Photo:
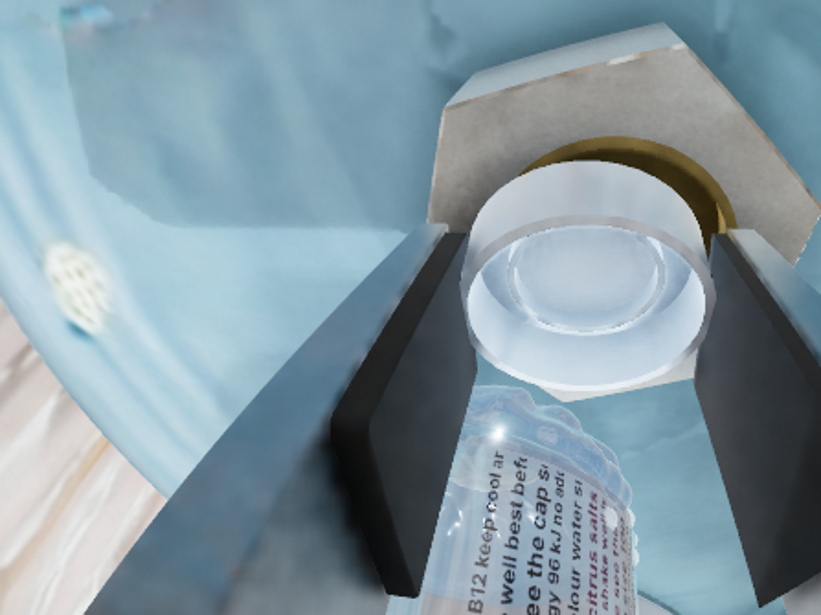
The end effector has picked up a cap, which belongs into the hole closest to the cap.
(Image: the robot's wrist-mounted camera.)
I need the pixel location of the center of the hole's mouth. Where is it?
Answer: x=613, y=257
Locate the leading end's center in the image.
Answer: x=585, y=256
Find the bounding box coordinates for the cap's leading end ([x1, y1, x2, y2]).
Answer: [469, 156, 701, 331]
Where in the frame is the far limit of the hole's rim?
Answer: x=613, y=345
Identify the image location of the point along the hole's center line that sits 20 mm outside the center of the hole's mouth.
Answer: x=618, y=339
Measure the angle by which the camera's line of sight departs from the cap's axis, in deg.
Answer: 42°
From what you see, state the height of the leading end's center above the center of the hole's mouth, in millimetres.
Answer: 5.2 mm
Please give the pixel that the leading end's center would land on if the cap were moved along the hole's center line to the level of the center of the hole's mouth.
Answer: x=586, y=238
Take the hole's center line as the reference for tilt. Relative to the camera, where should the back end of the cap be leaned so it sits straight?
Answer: Toward the camera
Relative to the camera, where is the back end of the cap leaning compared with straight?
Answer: Away from the camera
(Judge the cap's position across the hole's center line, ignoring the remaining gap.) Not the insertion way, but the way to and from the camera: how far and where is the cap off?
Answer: 3.5 mm too close to the camera
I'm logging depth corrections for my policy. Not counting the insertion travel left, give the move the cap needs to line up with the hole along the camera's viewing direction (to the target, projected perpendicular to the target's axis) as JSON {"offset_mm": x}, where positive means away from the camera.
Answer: {"offset_mm": 3.5}
